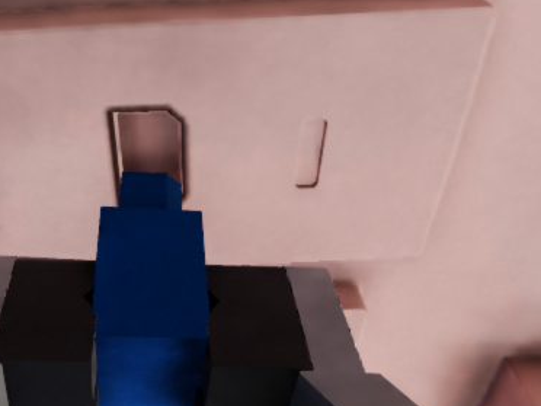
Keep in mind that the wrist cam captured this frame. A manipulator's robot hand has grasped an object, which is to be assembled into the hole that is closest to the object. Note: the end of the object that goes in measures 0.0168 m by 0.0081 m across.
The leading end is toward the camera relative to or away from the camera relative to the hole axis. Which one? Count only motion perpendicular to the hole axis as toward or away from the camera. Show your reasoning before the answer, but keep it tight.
Leading end at (150, 215), hole at (150, 162)
Gap along the axis ≈ 24.0 mm
Pushed straight in, it lands at (147, 129)
Its miss has a component of 33.4 px toward the camera
Scale that way ≈ 5.02 px/mm
Offset = 33.4 / 5.02 = 6.7 mm
Answer: toward
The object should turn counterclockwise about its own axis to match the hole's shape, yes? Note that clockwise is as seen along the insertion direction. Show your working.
Across its leading end, its midline runs from (121, 214) to (178, 216)
Matched to the hole, that would run from (121, 216) to (178, 215)
So it's rolled about 5° clockwise
Answer: yes
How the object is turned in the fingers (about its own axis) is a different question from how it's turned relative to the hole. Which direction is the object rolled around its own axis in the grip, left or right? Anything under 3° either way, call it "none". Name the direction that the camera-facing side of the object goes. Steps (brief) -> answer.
Across its leading end, its midline runs from (121, 214) to (178, 216)
Square in the fingers, that would run from (121, 214) to (178, 216)
So it's rolled about 0°
Answer: none
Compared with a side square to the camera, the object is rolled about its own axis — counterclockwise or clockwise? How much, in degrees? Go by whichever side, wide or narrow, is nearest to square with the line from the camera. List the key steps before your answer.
Across its leading end, its midline runs from (121, 214) to (178, 216)
Square to the camera, that would run from (121, 215) to (178, 216)
So it's rolled about 1° clockwise
Answer: clockwise, 1°
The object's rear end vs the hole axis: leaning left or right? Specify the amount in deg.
left, 2°
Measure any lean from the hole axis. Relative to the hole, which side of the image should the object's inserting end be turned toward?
Left
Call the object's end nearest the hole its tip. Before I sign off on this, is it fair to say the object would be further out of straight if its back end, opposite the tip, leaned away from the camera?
Yes
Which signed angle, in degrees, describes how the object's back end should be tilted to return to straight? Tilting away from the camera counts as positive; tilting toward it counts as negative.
-10°
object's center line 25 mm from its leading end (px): (147, 381)
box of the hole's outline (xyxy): [113, 112, 183, 208]
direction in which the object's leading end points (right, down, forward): [0.01, -0.77, 0.64]
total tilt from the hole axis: 10°
